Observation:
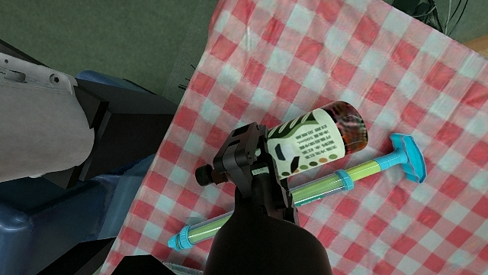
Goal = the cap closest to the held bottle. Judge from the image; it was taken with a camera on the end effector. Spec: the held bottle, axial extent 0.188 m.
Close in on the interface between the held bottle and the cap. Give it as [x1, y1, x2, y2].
[160, 130, 260, 230]
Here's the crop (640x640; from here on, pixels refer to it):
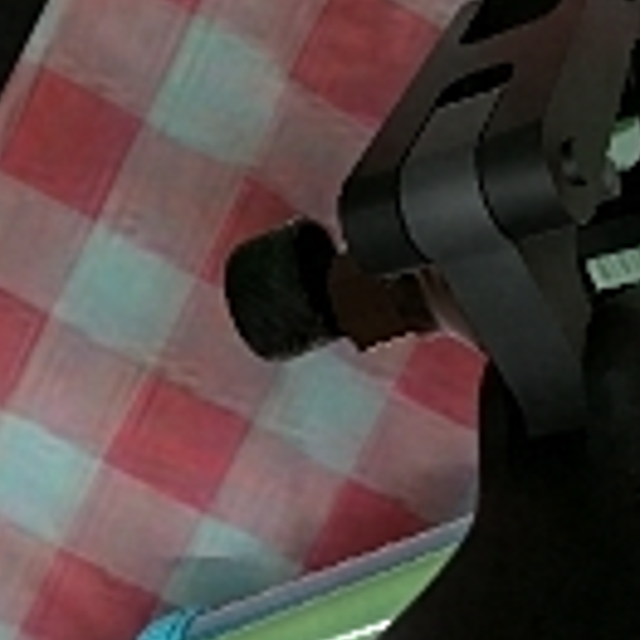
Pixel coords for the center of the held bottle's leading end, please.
(354, 302)
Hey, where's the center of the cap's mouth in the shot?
(324, 275)
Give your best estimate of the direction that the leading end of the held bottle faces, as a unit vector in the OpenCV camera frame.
[-0.90, 0.39, 0.18]
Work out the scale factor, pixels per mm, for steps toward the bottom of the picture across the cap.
4.5
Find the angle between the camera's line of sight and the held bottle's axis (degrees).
64.0 degrees
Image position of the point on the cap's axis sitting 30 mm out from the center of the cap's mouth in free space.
(444, 223)
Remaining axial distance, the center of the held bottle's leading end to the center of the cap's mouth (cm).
0.32 cm
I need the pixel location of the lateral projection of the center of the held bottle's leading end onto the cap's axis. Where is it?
(337, 269)
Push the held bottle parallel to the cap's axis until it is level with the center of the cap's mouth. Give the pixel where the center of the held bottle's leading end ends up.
(341, 307)
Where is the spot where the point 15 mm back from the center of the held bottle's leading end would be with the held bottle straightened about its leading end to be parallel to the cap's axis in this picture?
(414, 276)
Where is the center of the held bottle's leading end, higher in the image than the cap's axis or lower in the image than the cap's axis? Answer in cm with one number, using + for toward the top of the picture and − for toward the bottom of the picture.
-0.81
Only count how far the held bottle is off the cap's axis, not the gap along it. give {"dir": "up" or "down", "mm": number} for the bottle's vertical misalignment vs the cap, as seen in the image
{"dir": "down", "mm": 8.1}
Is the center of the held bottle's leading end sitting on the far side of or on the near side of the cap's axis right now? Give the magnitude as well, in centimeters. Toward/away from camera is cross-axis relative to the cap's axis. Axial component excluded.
Hard to tell from this view: probably between 0.20 cm to the near side and 1.00 cm to the far side. I'd look again from closer, or from another side.
